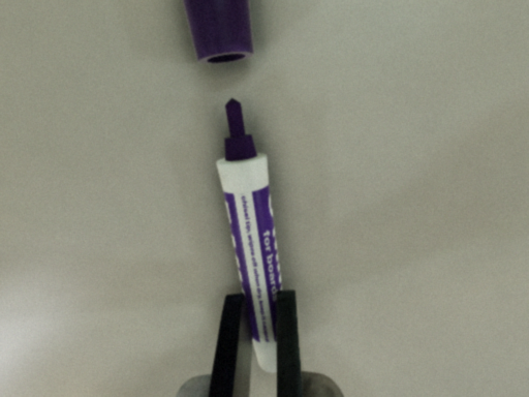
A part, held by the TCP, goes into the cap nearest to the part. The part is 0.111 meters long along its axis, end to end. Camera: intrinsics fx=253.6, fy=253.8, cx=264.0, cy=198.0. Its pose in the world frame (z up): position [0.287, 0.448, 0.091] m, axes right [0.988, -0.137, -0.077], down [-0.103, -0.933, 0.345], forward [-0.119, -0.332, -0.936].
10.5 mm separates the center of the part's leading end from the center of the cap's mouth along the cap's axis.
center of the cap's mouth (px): x=226, y=58
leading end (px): x=231, y=97
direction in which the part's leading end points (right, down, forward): [-0.13, -0.94, -0.32]
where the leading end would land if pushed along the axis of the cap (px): x=225, y=60
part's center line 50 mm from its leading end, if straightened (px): x=255, y=237
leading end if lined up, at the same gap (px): x=232, y=97
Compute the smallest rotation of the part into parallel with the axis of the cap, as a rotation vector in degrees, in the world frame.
[1, 0, 0]
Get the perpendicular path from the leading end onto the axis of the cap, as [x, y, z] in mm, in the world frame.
[0.8, 0.0, 2.2]
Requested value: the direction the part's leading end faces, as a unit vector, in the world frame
[0.01, 1.00, -0.01]
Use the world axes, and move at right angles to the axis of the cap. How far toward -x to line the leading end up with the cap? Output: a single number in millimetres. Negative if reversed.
-0.8
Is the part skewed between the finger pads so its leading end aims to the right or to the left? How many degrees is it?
right, 1 degree
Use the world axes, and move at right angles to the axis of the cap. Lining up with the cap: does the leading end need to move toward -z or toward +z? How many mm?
+z, 2.2 mm
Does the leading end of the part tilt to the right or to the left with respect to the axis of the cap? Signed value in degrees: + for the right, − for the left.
1
